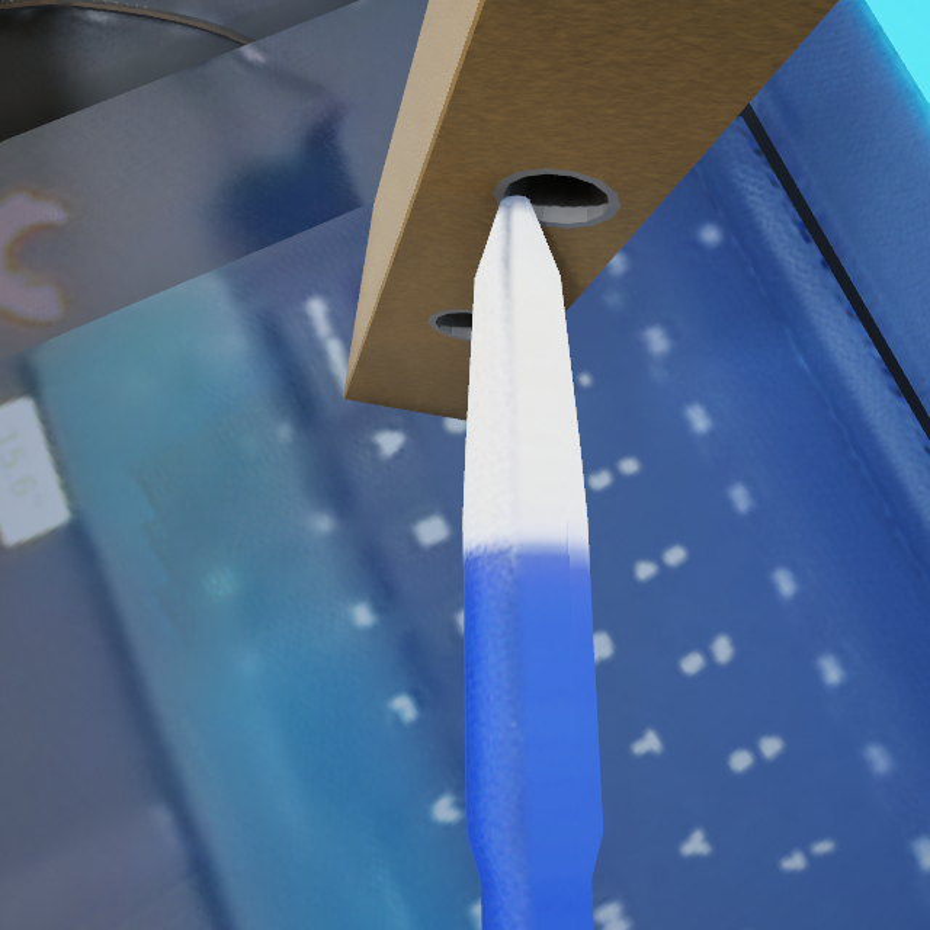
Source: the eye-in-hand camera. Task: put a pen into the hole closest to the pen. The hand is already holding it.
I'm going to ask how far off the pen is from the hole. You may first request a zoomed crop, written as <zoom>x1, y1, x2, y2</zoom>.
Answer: <zoom>260, 10, 760, 510</zoom>
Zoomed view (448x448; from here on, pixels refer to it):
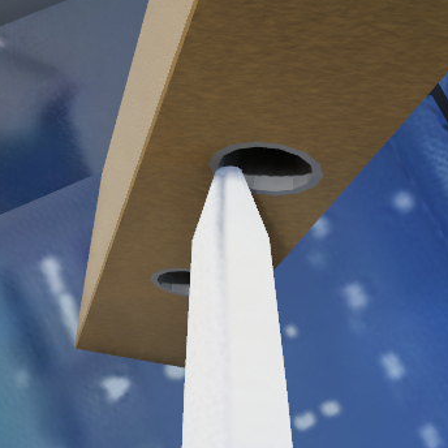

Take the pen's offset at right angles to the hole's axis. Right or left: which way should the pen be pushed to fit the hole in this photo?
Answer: It should be pushed to the right.

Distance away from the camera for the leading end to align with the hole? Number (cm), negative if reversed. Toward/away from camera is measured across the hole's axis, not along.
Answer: 0.0

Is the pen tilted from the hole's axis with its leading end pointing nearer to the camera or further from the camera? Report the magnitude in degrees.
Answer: 1° further
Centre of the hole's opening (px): (265, 170)
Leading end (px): (228, 172)
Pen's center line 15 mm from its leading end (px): (232, 299)
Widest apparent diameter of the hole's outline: 95 px
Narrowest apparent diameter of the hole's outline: 43 px
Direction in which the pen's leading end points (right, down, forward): [-0.02, -0.97, 0.23]
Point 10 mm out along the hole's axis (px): (255, 254)

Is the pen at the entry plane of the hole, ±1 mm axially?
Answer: Yes
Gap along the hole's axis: 0.1 cm
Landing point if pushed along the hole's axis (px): (229, 167)
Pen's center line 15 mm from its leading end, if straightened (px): (212, 299)
